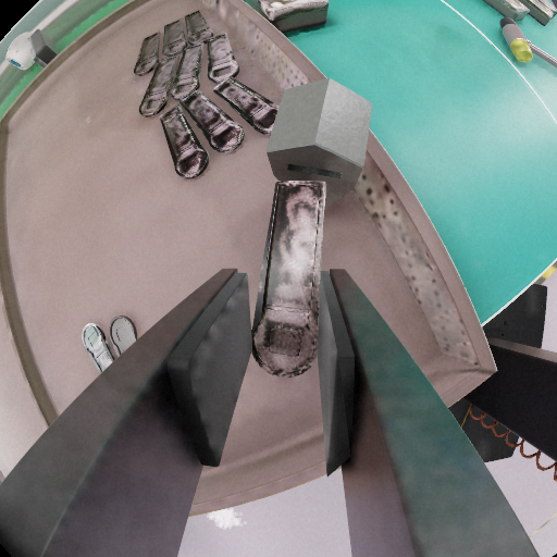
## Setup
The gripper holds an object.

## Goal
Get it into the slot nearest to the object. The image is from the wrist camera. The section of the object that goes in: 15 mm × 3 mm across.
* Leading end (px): [301, 182]
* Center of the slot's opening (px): [313, 171]
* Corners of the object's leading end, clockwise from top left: [275, 180], [325, 180], [326, 184], [278, 183]
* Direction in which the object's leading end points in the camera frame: [0.10, -1.00, -0.01]
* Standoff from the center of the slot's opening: 5 mm
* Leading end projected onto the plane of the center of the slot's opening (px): [304, 168]
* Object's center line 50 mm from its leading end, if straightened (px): [267, 354]
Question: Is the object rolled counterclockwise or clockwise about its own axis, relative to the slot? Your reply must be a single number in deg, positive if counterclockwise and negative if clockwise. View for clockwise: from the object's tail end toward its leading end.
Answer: 9
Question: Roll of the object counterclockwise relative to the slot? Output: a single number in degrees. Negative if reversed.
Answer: 9
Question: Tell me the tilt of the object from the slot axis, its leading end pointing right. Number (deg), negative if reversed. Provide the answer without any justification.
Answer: -5
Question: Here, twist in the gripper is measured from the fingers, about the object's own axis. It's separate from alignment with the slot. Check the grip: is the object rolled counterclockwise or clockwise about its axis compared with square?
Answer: Counterclockwise
